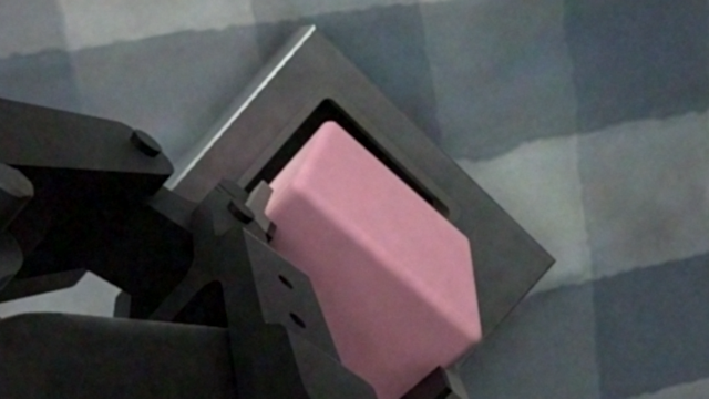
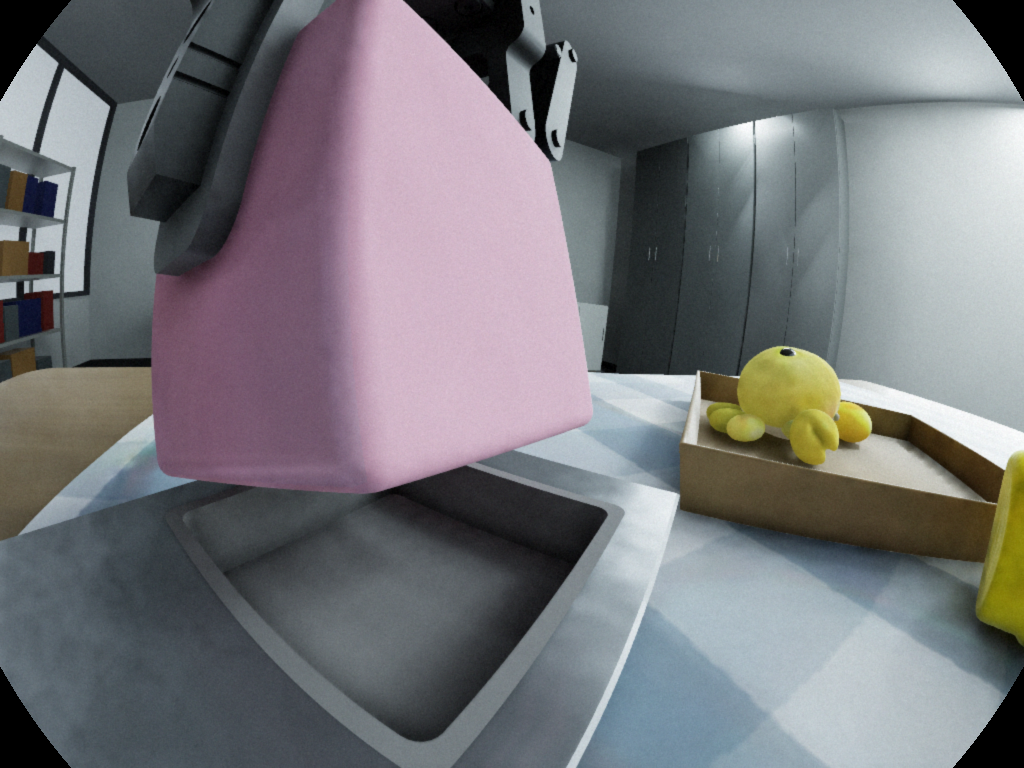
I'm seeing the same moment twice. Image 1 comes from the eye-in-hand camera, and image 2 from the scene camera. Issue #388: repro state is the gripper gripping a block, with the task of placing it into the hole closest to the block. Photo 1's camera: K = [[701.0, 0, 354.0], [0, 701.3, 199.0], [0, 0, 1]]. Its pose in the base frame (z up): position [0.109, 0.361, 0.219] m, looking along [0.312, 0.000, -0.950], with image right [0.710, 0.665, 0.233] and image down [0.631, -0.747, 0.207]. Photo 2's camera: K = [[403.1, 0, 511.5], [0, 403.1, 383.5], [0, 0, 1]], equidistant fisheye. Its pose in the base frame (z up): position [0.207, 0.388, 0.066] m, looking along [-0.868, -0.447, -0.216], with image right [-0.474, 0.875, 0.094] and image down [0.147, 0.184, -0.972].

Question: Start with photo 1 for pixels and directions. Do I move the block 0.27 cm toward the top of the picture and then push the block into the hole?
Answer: Not yet. Swing the block's back end 19° to the right and 8° toward the top of the picture, pivoting on its leading end. Twist it 3° clockwise, as seen from its back end. Then make that move, and slide it straight in.

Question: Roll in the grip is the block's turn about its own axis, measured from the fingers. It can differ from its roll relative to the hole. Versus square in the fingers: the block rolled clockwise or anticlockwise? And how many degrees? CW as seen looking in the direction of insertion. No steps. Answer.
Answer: anticlockwise, 1°
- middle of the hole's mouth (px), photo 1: (332, 223)
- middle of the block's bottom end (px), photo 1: (340, 243)
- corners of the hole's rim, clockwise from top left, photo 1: (327, 94), (453, 212), (337, 342), (202, 235)
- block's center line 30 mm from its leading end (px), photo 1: (325, 296)
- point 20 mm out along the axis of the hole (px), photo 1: (348, 242)
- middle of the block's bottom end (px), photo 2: (376, 456)
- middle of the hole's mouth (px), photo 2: (396, 525)
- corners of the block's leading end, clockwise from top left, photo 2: (158, 477), (377, 445), (596, 423), (370, 502)
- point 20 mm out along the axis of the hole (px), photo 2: (395, 395)
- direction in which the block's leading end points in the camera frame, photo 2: [0.13, 0.99, -0.07]
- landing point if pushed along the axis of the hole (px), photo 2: (378, 525)
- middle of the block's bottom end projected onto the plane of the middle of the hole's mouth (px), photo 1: (332, 232)

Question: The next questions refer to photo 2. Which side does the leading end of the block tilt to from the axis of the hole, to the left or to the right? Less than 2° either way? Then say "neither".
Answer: right

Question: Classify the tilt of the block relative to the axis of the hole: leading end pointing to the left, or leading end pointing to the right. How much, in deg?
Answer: right, 7°
